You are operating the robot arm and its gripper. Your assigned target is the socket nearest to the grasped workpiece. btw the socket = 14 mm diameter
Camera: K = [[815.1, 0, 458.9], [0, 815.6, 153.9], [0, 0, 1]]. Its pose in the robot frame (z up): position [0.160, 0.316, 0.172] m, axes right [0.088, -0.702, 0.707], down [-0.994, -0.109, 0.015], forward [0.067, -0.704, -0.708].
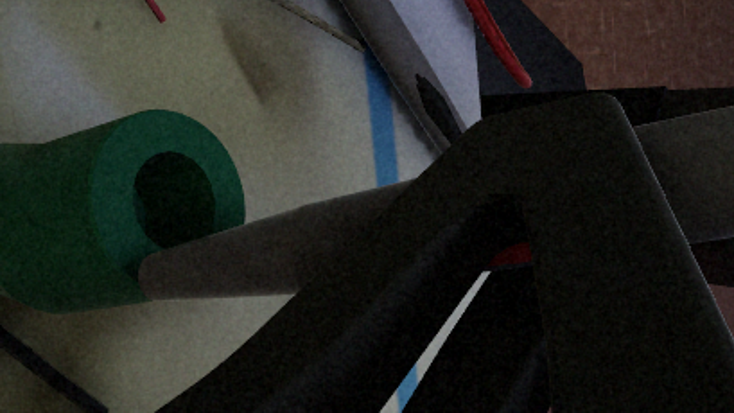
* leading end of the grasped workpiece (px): [155, 277]
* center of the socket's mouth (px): [175, 201]
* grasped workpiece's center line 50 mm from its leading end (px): [522, 212]
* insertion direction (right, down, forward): [-0.85, 0.19, 0.50]
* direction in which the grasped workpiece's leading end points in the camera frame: [-0.87, 0.19, 0.45]
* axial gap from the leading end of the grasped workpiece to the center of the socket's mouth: 6.0 mm
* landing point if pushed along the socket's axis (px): [124, 283]
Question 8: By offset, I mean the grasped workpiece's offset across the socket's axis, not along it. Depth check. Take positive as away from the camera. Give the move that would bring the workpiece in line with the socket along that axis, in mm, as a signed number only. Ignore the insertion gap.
+10.5
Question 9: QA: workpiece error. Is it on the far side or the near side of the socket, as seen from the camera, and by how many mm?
Near side, 10.5 mm
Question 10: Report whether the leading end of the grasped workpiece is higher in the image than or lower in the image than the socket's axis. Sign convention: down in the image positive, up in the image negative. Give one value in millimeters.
9.3
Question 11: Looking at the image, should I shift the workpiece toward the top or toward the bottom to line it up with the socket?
Shift it toward the top of the image.
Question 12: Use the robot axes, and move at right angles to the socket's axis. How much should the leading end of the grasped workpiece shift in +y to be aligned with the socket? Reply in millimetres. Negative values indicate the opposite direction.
-7.8
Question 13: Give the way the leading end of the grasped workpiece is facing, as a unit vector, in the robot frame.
[-0.24, 0.28, -0.93]
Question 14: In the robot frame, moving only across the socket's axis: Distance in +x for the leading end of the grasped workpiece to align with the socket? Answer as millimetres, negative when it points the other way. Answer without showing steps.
10.8
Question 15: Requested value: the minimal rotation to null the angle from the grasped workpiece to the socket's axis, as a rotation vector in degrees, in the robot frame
[-3, -1, 1]
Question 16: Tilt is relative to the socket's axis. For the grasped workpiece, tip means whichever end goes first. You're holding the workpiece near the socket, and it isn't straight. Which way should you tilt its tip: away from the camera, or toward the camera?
away
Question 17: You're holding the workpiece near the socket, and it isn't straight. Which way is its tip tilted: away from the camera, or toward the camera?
toward
